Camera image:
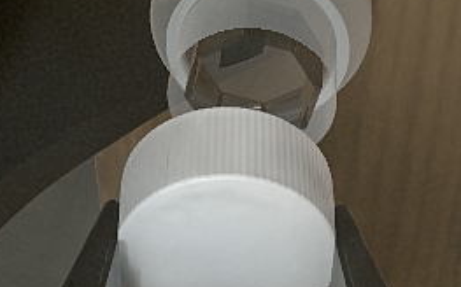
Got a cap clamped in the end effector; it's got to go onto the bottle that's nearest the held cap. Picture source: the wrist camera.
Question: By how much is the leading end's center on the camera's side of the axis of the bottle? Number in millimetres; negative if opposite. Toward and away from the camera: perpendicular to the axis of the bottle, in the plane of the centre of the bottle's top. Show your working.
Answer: Leading end at [227, 190], bottle at [253, 92]
Gap along the axis ≈ 22.6 mm
Pushed straight on, it lands at [236, 113]
Its miss has a component of 23.4 px farther from the camera
Scale that way ≈ 4.22 px/mm
Offset = 23.4 / 4.22 = 5.5 mm
=> -5.5
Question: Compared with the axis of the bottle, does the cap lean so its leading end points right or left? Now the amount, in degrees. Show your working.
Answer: Leading end at [227, 190]
10 mm back along its center line: [226, 229]
If it were straight, that would be at [222, 228]
The difference has a component of 4.3 px right
At about 5.91 px/mm, that's 4.3 / 5.91 = 0.7 mm
Its back end leans asin(0.7 / 10) = 4° that way, so its leading end points left
=> Left, 4 degrees
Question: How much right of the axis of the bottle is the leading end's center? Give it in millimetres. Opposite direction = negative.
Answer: -2.7
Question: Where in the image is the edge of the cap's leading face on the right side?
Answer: [331, 197]
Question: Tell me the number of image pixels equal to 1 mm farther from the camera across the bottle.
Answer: 4.3
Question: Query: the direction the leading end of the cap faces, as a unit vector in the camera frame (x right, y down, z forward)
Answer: [-0.02, -0.64, 0.77]
